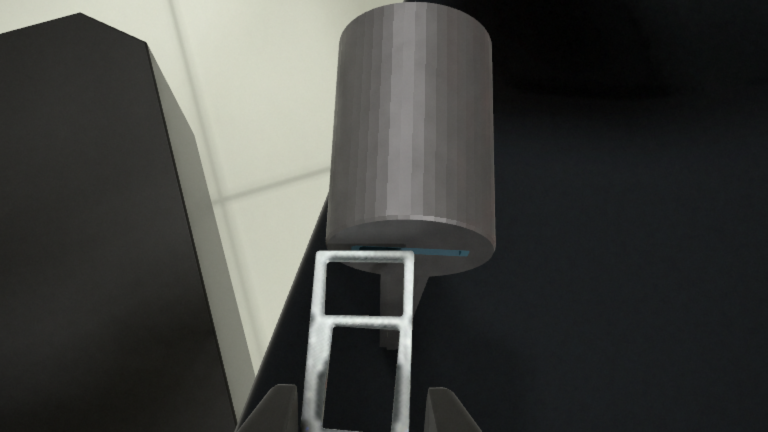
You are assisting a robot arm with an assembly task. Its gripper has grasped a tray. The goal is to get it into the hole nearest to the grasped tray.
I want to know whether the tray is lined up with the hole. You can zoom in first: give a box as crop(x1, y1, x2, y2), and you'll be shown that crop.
crop(190, 102, 520, 432)
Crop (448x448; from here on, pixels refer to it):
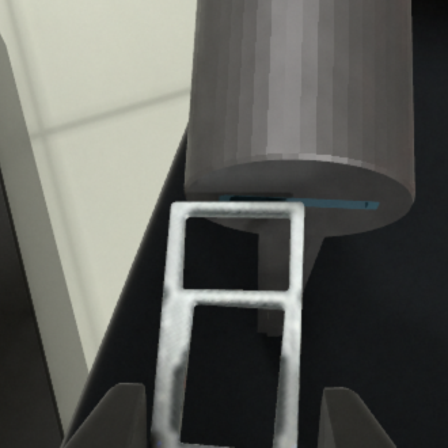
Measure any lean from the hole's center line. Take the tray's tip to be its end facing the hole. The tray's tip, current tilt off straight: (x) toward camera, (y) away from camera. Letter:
x
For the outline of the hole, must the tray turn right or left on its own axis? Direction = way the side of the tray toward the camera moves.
Right
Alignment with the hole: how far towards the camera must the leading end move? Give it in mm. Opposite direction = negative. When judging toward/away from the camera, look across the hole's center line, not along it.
-5
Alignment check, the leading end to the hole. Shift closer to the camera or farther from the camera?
Farther
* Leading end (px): [237, 202]
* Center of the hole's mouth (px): [298, 202]
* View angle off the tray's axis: 72 degrees
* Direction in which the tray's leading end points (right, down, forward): [0.04, -0.93, 0.35]
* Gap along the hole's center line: 2 mm
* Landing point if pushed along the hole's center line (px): [238, 184]
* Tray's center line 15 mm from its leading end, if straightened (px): [231, 336]
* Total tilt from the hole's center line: 2 degrees
